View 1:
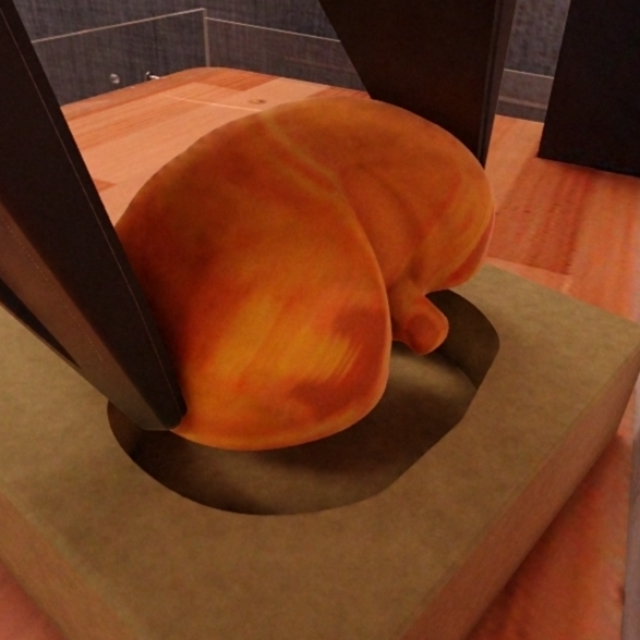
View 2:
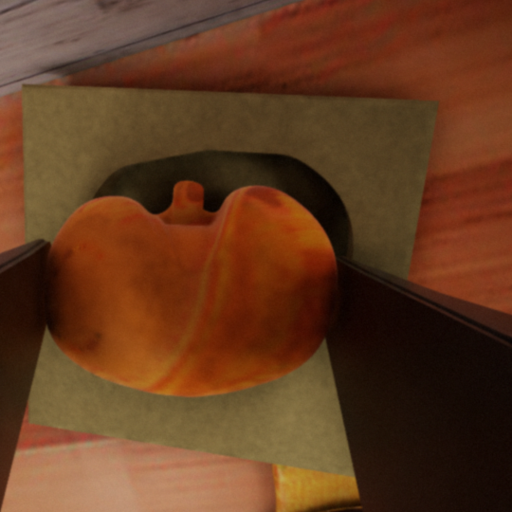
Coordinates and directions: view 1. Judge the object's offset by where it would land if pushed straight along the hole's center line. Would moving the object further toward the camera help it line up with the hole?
Yes
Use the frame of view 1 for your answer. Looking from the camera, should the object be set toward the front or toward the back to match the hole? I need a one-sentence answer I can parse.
It should be set toward the front.
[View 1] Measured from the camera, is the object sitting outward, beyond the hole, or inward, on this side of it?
Outward
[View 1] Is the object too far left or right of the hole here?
left
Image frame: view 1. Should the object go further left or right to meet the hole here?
right
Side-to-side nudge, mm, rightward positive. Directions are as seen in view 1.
2 mm
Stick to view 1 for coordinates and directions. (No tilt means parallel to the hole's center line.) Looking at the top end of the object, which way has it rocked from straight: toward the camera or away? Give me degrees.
Toward the camera, 13°
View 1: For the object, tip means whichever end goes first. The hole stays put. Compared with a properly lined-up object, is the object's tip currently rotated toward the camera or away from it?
The tip is rotated 13° away from the camera.
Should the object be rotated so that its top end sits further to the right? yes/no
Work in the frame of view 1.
yes
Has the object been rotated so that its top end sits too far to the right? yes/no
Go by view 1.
no
